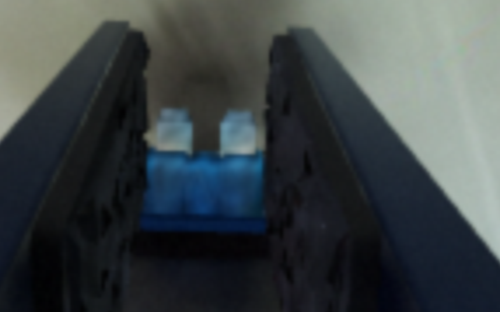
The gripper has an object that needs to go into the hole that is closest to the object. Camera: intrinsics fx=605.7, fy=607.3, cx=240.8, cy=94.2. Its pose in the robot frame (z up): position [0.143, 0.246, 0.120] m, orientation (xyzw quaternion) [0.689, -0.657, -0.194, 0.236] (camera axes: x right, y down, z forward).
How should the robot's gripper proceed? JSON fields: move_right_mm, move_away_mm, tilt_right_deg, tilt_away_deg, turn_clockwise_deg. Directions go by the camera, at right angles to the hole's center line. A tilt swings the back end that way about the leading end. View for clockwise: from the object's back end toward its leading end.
{"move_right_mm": 0.2, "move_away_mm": 0.1, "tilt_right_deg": 0, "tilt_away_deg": -14, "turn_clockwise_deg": -2}
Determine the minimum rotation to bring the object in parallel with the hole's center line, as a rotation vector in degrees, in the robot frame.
[0, -14, 0]
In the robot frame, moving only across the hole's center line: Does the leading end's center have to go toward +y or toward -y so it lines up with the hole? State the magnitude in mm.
0 mm
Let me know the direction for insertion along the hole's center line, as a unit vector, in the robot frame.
[-1.00, 0.00, 0.00]
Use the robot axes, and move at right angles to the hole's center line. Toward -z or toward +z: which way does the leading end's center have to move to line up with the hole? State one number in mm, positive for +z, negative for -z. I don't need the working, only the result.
0
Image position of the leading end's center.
[203, 222]
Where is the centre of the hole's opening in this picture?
[205, 229]
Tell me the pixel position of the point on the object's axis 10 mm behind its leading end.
[205, 164]
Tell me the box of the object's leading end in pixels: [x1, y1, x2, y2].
[139, 210, 266, 234]
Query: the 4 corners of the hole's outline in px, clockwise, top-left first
[129, 202], [279, 204], [287, 258], [120, 257]
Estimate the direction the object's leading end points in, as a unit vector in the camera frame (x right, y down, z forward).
[-0.05, 0.93, 0.36]
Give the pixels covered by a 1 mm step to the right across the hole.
6.4
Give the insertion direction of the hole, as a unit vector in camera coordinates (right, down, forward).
[-0.06, 0.81, 0.58]
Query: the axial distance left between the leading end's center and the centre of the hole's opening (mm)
2
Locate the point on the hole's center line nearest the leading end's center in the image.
[205, 221]
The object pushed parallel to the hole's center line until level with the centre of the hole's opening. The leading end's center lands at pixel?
[203, 229]
